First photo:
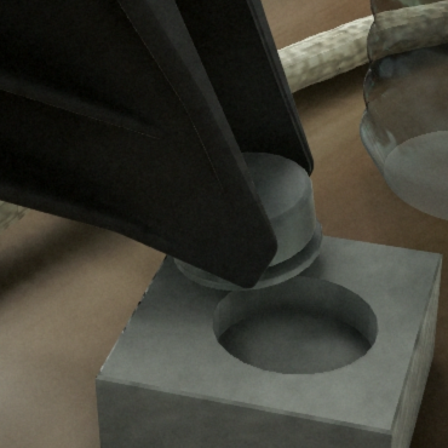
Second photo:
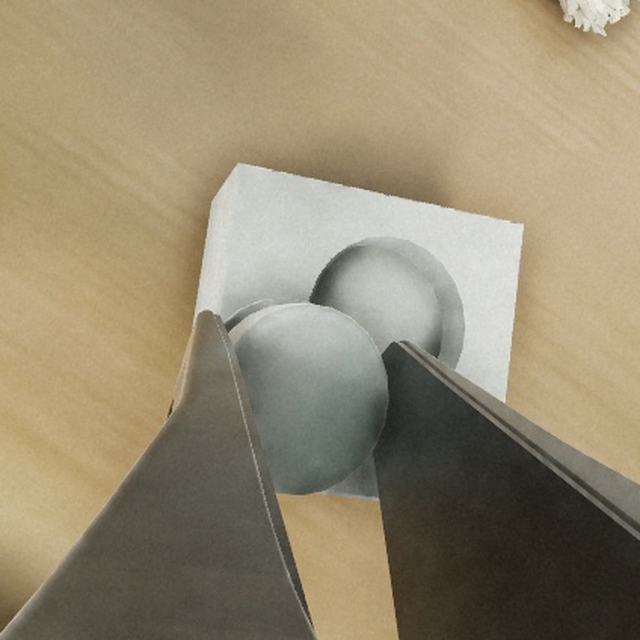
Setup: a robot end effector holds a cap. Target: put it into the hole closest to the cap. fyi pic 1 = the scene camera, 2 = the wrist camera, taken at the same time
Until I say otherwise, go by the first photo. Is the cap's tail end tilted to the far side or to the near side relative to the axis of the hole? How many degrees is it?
Near side, 3°
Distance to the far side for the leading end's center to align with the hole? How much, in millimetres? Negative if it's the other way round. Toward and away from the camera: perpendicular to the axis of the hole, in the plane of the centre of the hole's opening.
-22.2
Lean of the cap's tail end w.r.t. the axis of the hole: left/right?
Left
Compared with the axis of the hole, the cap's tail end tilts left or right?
Left
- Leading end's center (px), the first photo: (247, 245)
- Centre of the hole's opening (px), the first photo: (294, 322)
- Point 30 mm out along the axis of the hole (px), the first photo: (297, 190)
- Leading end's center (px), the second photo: (278, 390)
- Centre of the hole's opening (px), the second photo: (387, 324)
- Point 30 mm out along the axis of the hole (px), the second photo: (477, 305)
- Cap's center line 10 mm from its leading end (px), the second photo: (299, 398)
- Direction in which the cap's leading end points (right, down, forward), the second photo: [-0.27, -0.06, 0.96]
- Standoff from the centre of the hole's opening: 2.6 mm
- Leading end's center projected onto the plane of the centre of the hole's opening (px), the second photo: (274, 390)
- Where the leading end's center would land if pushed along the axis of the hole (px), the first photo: (248, 255)
